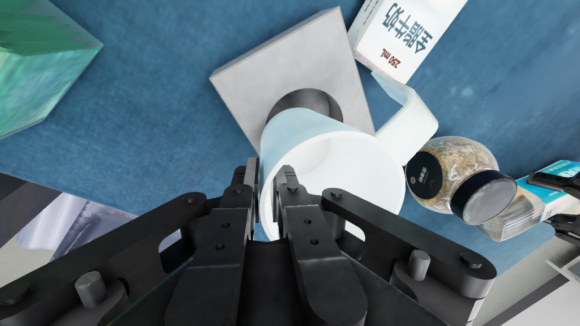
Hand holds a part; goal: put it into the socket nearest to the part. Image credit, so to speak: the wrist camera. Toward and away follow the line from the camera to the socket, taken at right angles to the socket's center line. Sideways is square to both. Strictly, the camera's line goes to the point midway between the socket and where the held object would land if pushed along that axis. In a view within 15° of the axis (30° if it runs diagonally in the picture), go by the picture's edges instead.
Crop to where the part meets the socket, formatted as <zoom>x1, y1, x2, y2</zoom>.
<zoom>160, 50, 380, 270</zoom>
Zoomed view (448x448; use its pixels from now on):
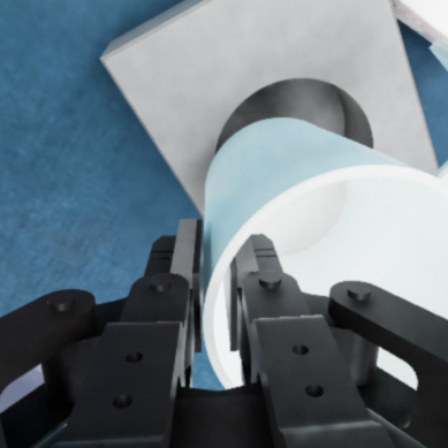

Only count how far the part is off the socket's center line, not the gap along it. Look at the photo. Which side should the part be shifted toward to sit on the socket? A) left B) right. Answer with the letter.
B

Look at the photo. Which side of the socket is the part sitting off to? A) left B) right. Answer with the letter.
A
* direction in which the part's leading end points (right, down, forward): [-0.17, -0.38, 0.91]
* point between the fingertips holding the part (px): [213, 258]

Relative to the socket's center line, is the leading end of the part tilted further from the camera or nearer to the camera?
further

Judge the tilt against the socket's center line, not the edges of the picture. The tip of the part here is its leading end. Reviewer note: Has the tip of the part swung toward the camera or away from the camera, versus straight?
The tip has swung 6.0° away from the camera.
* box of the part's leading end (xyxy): [204, 117, 349, 258]
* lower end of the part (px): [278, 191]

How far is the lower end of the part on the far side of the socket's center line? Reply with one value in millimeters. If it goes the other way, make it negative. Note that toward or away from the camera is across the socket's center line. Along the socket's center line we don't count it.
5.2

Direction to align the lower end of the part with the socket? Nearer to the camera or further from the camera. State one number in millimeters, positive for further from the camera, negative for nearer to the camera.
-5.2
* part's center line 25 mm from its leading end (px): [291, 210]
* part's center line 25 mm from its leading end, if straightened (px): [292, 217]
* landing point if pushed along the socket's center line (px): [275, 186]
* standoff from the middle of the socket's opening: 6.3 mm
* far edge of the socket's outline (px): [329, 221]
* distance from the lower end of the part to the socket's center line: 14.5 mm
